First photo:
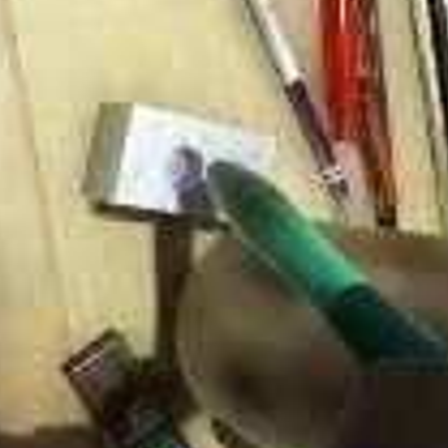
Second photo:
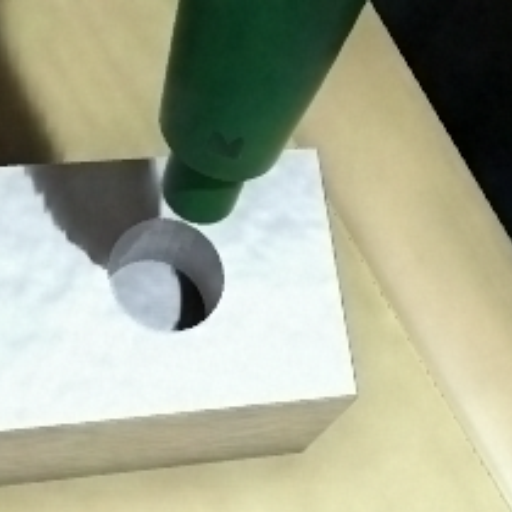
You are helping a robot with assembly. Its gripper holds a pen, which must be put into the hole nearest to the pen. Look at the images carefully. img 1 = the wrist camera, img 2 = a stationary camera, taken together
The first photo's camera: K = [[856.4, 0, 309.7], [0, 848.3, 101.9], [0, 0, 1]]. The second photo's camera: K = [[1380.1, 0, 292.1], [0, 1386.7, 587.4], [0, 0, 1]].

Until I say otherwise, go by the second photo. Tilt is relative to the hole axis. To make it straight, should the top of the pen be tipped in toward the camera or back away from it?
It should be tipped 17 degrees in toward the camera.
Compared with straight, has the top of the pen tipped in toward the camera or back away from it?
It has tipped 17 degrees back away from the camera.
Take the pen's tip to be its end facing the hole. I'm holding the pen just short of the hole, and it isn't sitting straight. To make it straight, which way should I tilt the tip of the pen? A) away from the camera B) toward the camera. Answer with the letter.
A
